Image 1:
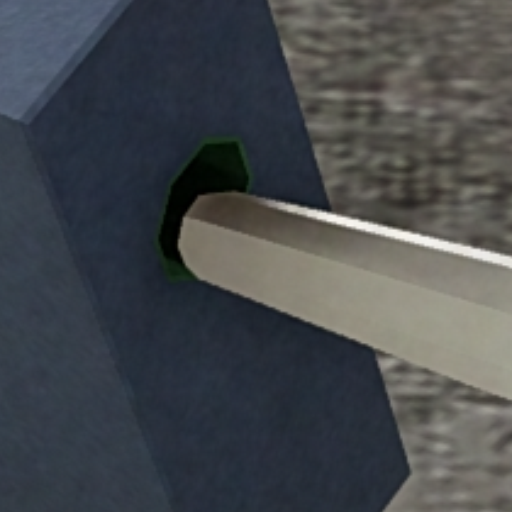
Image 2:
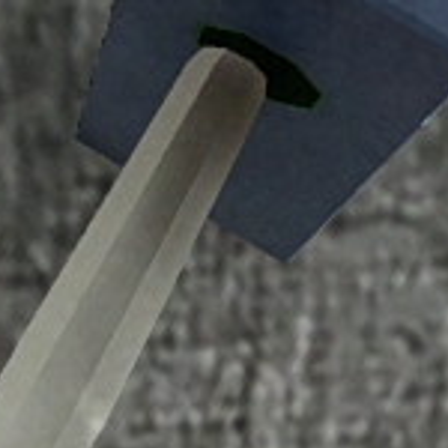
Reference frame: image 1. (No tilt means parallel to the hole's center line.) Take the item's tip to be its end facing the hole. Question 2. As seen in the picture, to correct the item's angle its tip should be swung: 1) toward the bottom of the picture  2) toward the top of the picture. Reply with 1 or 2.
2
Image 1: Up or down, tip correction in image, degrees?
Up 4°
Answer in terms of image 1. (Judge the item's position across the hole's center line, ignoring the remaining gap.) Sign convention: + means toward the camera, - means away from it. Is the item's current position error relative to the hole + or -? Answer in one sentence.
The error is +.
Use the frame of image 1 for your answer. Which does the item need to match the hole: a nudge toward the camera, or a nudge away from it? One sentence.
It needs a nudge away from the camera.
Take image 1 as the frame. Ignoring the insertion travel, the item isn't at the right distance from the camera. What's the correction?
Move it farther from the camera.
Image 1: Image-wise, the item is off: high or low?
Low
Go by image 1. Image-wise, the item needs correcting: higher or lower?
Higher
